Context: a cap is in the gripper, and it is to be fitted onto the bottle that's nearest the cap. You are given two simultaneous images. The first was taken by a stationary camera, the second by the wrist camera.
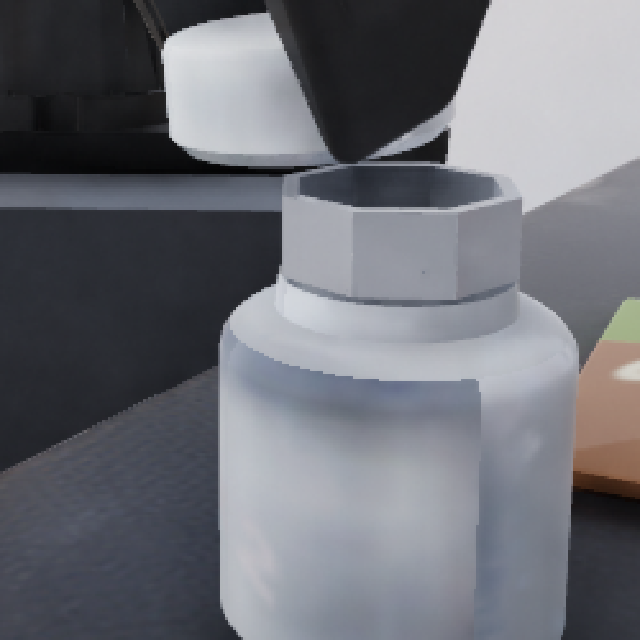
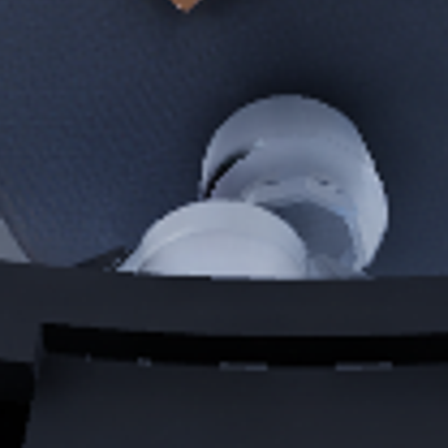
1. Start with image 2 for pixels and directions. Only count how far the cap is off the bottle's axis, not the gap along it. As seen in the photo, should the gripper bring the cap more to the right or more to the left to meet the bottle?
It should bring it more to the right.
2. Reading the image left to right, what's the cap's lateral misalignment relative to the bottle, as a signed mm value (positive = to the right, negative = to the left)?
-11.9 mm
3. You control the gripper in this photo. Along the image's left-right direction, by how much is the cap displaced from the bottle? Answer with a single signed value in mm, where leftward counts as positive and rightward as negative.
+11.9 mm
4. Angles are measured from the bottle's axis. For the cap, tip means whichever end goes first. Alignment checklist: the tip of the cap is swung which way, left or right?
right
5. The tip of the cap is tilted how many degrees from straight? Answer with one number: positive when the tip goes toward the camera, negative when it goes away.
+4°
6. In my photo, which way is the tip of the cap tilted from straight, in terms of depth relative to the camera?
Toward the camera
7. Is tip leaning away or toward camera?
toward
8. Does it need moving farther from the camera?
No.
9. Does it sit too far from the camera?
Yes.
